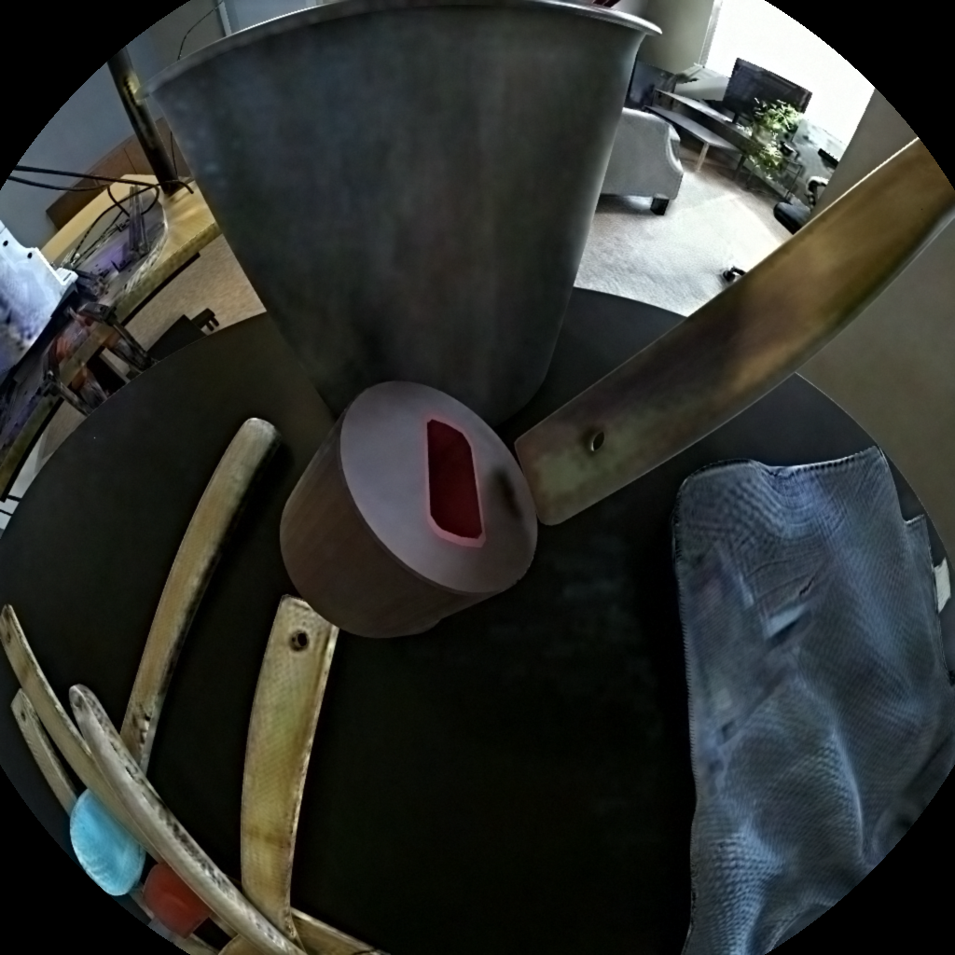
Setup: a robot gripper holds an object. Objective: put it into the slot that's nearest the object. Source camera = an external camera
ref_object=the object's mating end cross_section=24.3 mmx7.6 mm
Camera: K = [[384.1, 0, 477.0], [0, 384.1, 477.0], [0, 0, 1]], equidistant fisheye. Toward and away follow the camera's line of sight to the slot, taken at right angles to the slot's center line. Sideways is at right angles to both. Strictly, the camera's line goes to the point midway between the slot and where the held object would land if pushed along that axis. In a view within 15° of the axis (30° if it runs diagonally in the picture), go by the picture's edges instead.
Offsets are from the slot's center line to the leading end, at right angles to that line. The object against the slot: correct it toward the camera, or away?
toward the camera
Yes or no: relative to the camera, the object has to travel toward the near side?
Yes
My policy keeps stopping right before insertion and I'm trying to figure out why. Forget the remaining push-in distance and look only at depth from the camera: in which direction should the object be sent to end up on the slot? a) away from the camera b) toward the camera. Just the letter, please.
b
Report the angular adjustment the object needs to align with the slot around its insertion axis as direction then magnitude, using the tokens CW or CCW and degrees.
CW 10
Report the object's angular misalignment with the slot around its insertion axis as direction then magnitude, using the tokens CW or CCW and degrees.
CCW 10
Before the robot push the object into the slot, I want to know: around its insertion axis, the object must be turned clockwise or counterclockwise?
Clockwise
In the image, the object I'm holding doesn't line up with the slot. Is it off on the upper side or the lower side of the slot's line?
lower
